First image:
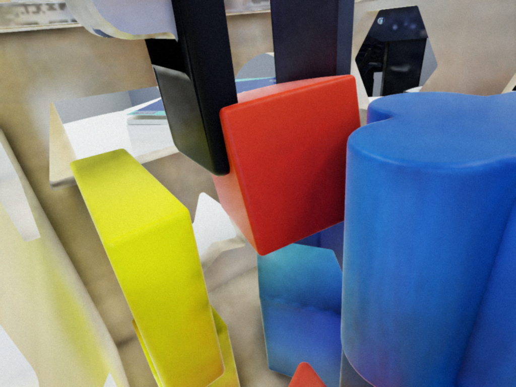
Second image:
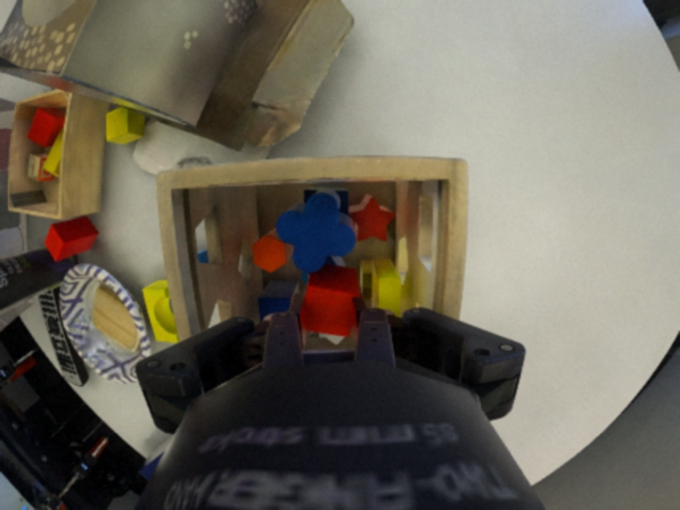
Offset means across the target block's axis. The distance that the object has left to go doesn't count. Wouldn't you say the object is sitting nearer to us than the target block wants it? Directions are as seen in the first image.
Yes

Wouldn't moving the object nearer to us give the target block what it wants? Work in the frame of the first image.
No

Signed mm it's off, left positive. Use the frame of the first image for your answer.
2.1 mm

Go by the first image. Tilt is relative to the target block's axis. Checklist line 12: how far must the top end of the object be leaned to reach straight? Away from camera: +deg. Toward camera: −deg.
-3°

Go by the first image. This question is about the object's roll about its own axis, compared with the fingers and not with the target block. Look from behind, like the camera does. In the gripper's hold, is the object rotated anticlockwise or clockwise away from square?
It's rotated clockwise by 13 degrees.

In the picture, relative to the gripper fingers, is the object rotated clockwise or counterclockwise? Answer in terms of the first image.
It's rotated clockwise.

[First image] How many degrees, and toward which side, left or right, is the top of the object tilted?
7 degrees, left

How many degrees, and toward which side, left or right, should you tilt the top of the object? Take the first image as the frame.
7 degrees, right

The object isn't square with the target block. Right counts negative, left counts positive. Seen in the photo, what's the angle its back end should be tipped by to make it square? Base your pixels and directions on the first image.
-7°
